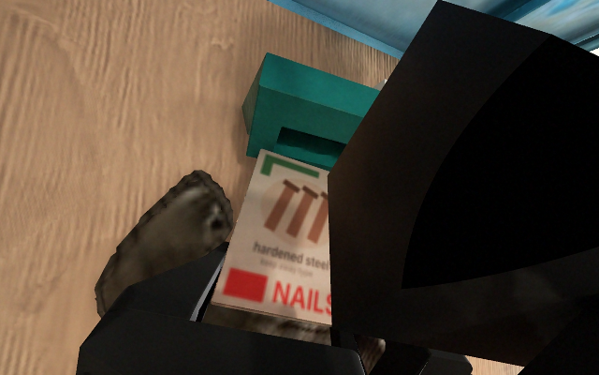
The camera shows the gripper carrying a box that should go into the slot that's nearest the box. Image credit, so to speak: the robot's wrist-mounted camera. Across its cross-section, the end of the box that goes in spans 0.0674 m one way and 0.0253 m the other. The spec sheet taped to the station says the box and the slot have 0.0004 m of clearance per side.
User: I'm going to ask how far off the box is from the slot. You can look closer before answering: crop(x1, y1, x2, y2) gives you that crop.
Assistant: crop(190, 70, 480, 360)
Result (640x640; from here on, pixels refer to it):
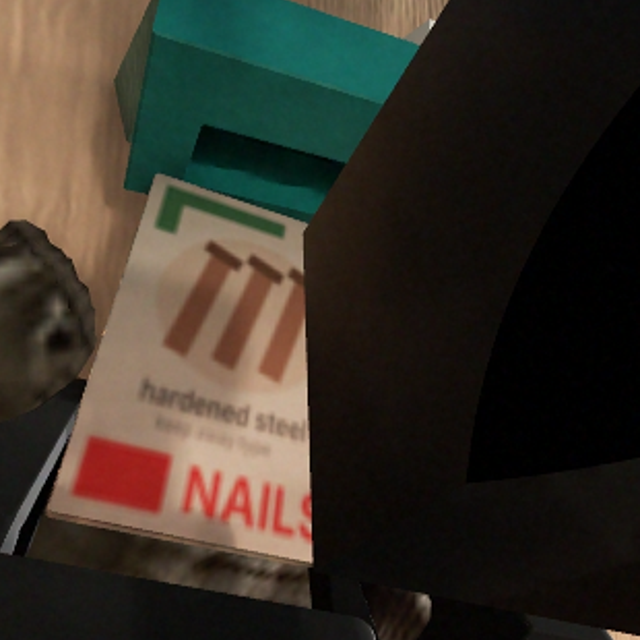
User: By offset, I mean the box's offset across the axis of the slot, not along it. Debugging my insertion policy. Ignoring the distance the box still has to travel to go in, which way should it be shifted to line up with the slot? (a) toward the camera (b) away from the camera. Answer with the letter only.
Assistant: a
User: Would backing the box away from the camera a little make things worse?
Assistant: Yes
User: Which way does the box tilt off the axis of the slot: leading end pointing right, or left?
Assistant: Right
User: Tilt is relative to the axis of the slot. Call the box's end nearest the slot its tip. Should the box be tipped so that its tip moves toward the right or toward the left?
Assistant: Its tip should move toward the left.
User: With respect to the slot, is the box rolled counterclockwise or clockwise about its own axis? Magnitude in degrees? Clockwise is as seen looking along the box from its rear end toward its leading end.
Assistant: Clockwise, 1.5°
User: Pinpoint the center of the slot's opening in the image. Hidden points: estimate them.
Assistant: x=298, y=182
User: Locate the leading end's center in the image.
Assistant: x=248, y=227
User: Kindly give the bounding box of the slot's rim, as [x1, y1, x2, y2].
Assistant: [182, 123, 419, 229]
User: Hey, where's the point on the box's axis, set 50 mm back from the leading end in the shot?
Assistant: x=221, y=373
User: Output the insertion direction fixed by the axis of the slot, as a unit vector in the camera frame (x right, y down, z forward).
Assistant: [0.06, -0.85, 0.53]
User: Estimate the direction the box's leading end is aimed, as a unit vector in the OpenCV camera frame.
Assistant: [0.15, -0.84, 0.52]
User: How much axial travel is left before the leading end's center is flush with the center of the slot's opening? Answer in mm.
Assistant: 6.9 mm
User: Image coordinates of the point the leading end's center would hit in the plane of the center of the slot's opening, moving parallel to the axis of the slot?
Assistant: x=249, y=210
